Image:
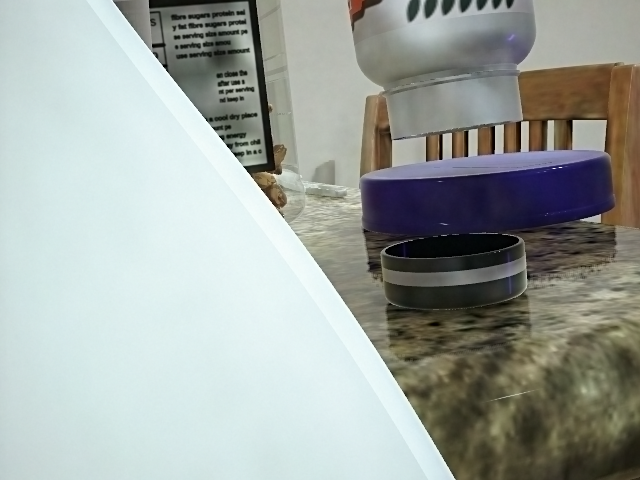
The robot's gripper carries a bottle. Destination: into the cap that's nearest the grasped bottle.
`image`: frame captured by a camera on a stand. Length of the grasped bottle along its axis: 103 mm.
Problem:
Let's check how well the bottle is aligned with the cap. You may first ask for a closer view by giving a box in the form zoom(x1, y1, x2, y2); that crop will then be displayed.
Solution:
zoom(300, 0, 640, 340)
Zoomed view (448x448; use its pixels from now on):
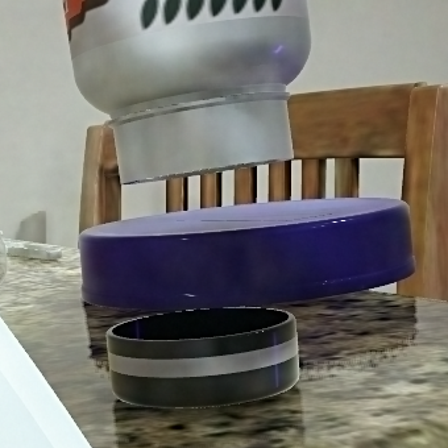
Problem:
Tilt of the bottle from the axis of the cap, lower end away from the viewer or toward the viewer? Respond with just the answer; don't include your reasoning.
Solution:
toward
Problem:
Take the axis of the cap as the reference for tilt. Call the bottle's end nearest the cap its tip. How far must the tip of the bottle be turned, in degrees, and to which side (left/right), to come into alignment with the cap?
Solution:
2.8 degrees, left
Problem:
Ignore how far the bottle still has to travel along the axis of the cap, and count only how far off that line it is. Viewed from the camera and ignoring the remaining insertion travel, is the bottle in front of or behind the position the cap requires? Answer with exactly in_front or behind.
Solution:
behind
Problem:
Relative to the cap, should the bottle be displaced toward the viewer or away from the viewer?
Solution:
Toward the viewer
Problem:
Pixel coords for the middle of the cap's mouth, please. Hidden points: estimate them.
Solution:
(199, 323)
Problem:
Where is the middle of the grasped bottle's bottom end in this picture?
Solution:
(206, 171)
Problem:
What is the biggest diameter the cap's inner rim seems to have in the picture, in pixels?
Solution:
178
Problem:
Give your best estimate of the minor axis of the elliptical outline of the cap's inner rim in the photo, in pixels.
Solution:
29
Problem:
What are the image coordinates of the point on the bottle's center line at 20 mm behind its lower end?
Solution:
(193, 78)
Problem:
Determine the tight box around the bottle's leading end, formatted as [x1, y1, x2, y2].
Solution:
[121, 158, 293, 184]
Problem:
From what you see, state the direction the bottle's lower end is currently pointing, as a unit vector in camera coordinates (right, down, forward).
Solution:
[0.15, 0.99, 0.07]
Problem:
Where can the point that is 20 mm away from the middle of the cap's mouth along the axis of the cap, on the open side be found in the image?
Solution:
(191, 229)
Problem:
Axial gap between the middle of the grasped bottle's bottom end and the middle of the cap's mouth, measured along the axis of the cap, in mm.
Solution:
31.3 mm
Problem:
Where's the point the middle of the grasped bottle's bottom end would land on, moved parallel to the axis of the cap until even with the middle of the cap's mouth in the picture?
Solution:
(218, 316)
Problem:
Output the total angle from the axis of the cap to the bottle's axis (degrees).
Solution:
4.9
